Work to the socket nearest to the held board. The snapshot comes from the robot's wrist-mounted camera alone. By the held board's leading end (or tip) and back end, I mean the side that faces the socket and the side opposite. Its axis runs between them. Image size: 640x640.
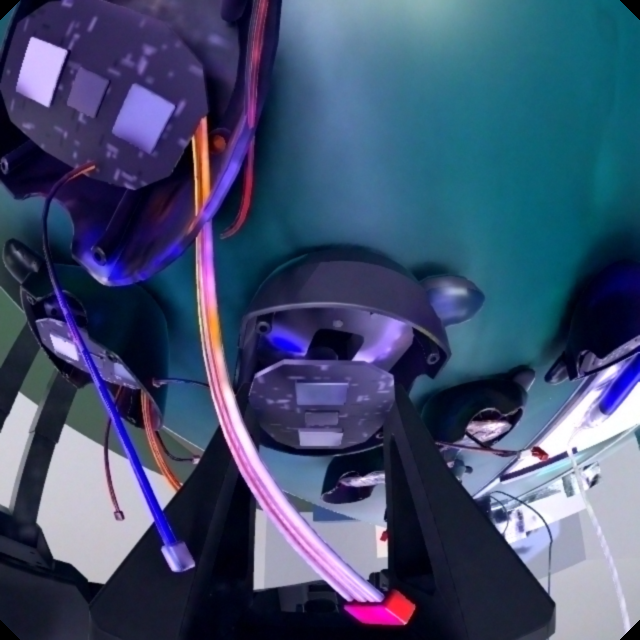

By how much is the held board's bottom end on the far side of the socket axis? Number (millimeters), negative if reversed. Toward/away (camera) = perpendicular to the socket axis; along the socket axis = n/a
-12.9

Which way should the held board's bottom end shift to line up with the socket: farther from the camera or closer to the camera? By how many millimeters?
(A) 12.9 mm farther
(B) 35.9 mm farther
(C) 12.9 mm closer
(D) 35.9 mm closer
A

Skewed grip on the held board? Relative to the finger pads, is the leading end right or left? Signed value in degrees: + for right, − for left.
0

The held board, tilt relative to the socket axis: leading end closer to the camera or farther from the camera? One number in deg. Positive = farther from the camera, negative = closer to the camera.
-1

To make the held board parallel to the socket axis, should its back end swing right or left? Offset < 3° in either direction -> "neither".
neither

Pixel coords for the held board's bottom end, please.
(320, 354)

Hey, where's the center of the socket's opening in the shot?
(334, 346)

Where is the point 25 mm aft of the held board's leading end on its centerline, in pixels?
(321, 420)

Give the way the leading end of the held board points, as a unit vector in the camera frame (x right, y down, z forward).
[-0.01, -0.75, 0.66]

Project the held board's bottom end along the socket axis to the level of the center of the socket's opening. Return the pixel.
(320, 327)

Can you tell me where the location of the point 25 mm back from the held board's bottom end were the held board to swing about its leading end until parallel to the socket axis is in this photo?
(321, 419)
